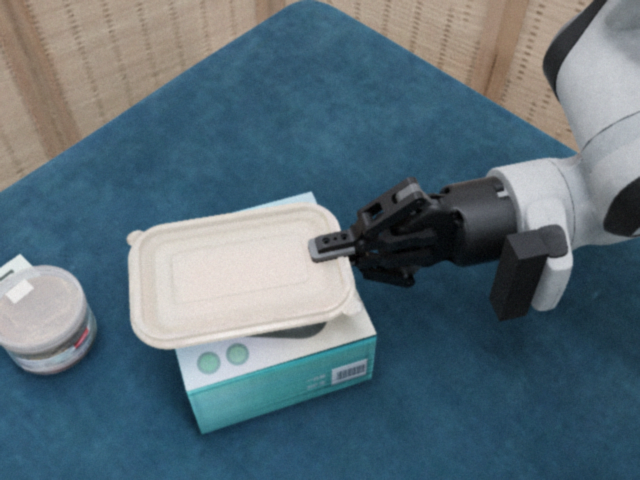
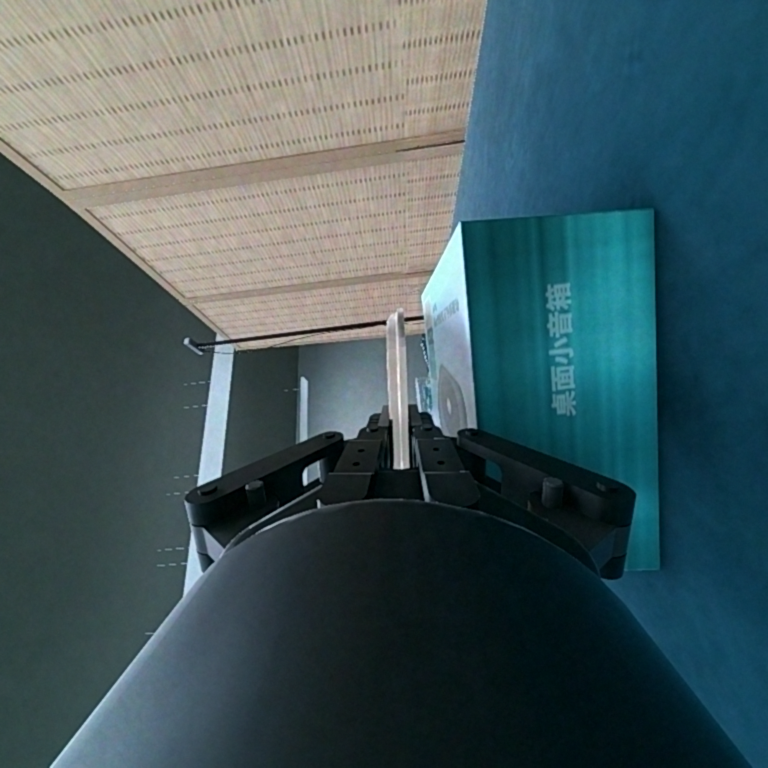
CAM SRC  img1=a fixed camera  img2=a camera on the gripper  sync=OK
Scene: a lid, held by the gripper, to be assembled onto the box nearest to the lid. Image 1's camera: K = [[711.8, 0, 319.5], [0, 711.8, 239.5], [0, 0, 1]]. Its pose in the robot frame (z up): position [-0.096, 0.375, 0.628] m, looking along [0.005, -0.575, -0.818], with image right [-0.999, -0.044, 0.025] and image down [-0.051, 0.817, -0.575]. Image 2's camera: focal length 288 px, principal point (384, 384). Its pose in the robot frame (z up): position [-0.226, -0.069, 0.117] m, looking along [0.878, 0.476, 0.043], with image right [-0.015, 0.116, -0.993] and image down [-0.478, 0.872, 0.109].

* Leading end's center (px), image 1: (239, 271)
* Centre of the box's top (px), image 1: (255, 282)
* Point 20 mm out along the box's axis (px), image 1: (254, 270)
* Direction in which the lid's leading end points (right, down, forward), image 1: [0.02, 0.62, 0.78]
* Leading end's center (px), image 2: (404, 391)
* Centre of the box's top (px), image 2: (443, 387)
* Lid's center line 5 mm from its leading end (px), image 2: (398, 391)
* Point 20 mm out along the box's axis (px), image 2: (417, 389)
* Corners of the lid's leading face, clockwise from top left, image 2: (400, 307), (404, 310), (412, 554), (404, 421)
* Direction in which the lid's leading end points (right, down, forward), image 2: [1.00, -0.04, -0.06]
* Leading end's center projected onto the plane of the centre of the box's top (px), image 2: (441, 387)
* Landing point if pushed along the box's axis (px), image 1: (242, 289)
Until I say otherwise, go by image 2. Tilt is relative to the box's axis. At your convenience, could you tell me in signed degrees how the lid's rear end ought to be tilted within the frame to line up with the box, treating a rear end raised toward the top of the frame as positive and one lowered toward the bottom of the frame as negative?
-4°
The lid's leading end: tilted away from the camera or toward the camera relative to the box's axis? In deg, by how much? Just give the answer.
Toward, 1°
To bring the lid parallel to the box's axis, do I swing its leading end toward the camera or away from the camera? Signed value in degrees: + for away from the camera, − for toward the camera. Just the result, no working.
1
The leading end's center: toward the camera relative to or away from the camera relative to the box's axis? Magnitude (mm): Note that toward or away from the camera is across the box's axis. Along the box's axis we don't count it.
Away, 13 mm
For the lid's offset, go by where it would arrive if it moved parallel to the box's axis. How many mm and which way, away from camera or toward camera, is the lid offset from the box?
13 mm away from the camera.
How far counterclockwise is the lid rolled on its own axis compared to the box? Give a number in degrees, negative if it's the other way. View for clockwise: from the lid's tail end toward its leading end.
-9
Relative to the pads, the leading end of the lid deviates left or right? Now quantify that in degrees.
Right, 89°
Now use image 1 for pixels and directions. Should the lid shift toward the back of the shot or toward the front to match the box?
Toward the back
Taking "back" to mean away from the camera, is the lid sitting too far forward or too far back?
too far forward
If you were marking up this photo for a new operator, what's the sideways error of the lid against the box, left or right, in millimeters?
Left, 13 mm
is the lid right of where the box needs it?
no
